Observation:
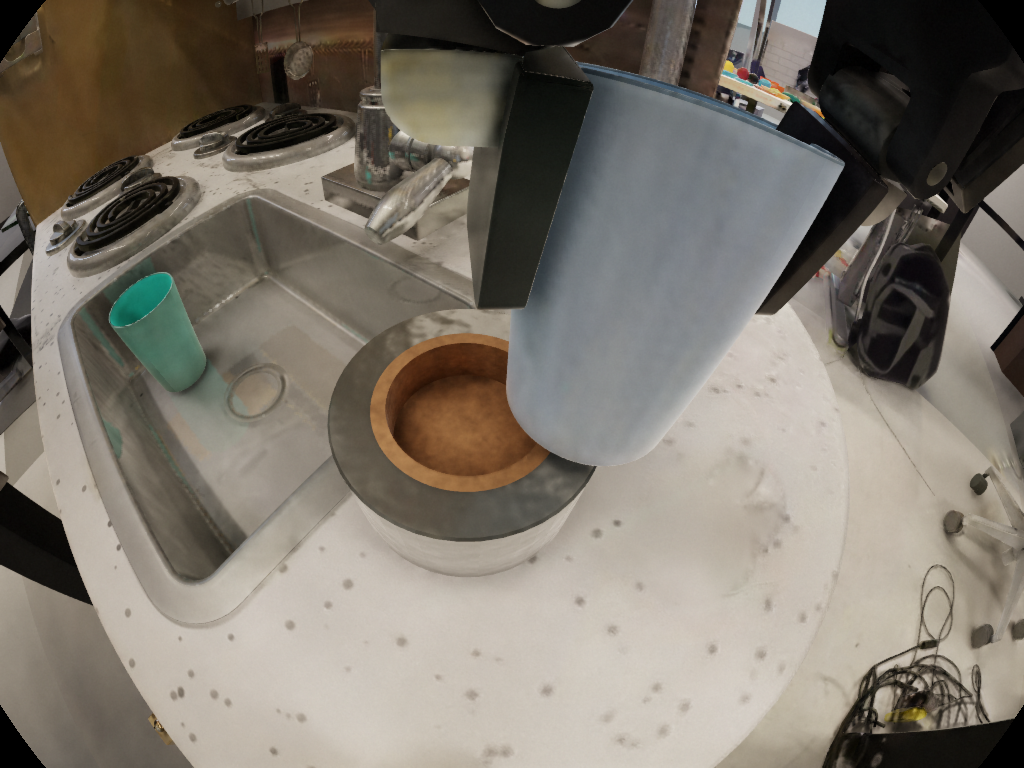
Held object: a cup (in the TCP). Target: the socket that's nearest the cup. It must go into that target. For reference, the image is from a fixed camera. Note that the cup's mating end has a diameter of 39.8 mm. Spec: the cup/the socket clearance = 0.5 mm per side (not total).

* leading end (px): (588, 398)
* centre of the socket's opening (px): (466, 402)
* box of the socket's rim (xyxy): [385, 343, 547, 475]
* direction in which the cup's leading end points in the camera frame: [-0.13, 0.68, 0.72]
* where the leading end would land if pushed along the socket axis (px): (578, 423)
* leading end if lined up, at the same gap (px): (466, 375)
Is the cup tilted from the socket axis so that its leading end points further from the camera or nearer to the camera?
nearer
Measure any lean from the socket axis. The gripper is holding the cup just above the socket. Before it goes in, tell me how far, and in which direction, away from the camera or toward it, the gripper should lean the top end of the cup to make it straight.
5 degrees, toward the camera
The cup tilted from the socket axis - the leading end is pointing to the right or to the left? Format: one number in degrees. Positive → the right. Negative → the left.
-1
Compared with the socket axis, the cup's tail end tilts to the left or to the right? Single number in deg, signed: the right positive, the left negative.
1
